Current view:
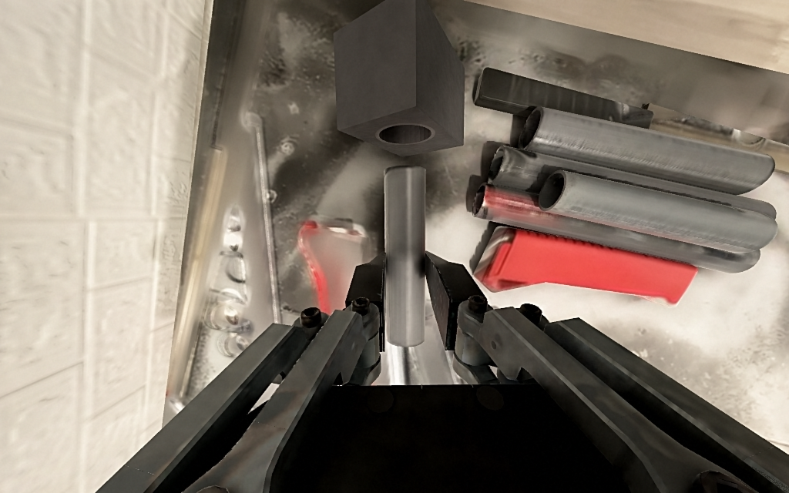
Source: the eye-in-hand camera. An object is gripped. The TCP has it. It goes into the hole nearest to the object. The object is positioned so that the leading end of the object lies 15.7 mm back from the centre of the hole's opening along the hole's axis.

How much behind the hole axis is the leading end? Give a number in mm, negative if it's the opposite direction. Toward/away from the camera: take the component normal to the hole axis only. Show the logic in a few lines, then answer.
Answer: Leading end at (404, 170), hole at (405, 135)
Gap along the axis ≈ 15.7 mm
Pushed straight in, it lands at (404, 139)
Its miss has a component of 4.3 px away from the viewer
Scale that way ≈ 0.69 px/mm
Offset = 4.3 / 0.69 = 6.2 mm
=> +6.2
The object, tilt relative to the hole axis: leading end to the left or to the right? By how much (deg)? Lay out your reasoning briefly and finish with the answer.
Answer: Leading end at (404, 170)
50 mm back along its center line: (405, 264)
If it were straight, that would be at (405, 264)
The difference has a component of 0.7 px to the left
At about 1.83 px/mm, that's 0.7 / 1.83 = 0.4 mm
Its back end leans asin(0.4 / 50) = 0° that way
=> 0°
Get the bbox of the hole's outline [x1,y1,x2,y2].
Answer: [379, 124, 431, 143]
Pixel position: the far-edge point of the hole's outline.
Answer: (405, 143)
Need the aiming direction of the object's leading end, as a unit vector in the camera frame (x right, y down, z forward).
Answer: [-0.01, -1.00, -0.09]
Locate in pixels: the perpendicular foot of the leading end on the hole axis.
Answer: (405, 168)
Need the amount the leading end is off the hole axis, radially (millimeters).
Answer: 6.3 mm
